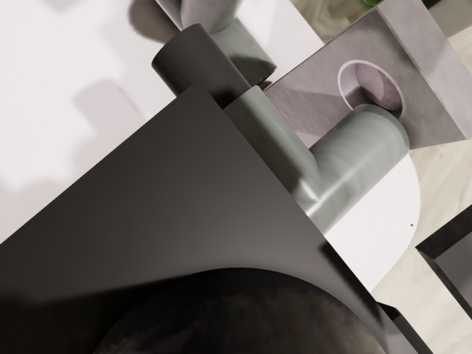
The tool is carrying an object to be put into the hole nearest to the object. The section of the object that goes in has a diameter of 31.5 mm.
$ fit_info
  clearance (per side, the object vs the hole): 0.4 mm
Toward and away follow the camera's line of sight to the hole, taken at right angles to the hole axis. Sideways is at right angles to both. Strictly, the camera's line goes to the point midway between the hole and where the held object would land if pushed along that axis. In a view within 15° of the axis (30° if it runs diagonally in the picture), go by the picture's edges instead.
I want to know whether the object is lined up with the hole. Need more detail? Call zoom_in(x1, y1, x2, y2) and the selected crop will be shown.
zoom_in(212, 10, 472, 270)
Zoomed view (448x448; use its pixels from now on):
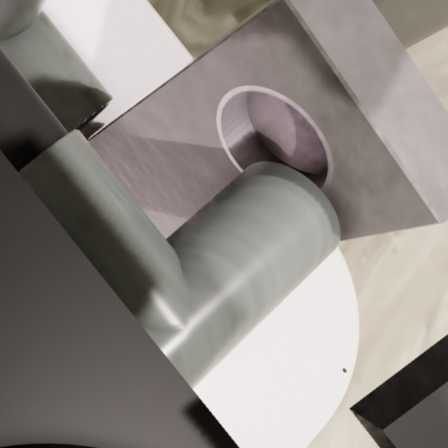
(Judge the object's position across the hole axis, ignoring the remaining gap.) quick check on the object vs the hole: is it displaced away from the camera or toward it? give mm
away from the camera, 11 mm
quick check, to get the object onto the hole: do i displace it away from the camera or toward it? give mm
toward the camera, 11 mm
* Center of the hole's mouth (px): [271, 146]
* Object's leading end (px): [289, 209]
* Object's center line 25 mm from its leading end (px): [226, 267]
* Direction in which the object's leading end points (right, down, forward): [0.73, -0.63, 0.26]
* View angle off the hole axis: 54°
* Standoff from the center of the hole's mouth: 2 mm
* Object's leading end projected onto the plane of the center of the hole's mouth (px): [294, 204]
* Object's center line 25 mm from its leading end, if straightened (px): [228, 268]
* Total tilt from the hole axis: 1°
